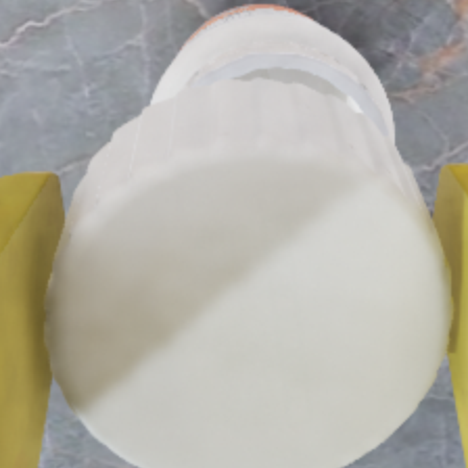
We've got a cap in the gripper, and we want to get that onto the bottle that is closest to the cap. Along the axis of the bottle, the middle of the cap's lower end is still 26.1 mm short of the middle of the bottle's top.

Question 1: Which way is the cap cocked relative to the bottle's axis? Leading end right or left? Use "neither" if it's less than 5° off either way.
neither
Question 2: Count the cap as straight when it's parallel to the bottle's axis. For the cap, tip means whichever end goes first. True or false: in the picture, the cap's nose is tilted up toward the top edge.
True
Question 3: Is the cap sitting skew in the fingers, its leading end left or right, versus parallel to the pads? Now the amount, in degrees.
2° left
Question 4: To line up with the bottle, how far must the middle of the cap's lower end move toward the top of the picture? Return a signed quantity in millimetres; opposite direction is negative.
+2
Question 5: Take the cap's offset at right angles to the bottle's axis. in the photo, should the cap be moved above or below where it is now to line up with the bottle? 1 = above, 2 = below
1
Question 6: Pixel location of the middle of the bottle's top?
(276, 172)
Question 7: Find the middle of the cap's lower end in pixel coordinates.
(248, 244)
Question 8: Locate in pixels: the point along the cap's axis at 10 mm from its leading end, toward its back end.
(251, 298)
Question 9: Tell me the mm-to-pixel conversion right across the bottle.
6.8
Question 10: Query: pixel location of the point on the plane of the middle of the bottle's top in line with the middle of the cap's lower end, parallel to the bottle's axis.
(247, 187)
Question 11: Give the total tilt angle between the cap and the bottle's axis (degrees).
15
